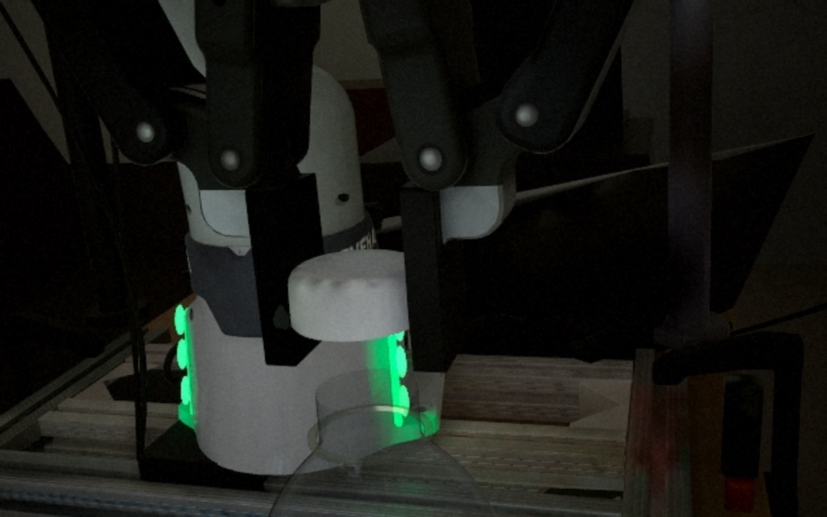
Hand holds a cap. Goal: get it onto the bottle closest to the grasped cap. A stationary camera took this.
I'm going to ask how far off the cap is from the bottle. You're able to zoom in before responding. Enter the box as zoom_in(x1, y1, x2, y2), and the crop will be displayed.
zoom_in(250, 240, 470, 460)
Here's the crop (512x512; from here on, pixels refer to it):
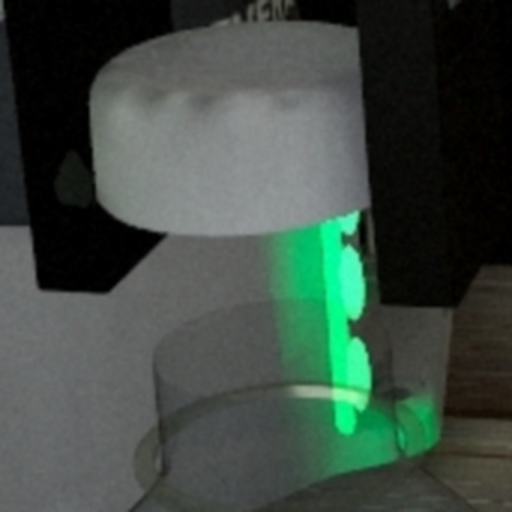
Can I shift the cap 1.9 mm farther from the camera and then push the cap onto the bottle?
Yes. It's already straight, so go ahead.
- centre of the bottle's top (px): (271, 346)
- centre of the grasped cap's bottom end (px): (254, 181)
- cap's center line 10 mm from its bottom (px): (244, 74)
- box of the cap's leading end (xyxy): [97, 132, 410, 238]
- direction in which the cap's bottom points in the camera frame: [0.07, 0.96, 0.26]
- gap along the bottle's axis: 17.0 mm
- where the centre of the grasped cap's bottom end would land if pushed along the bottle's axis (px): (269, 354)
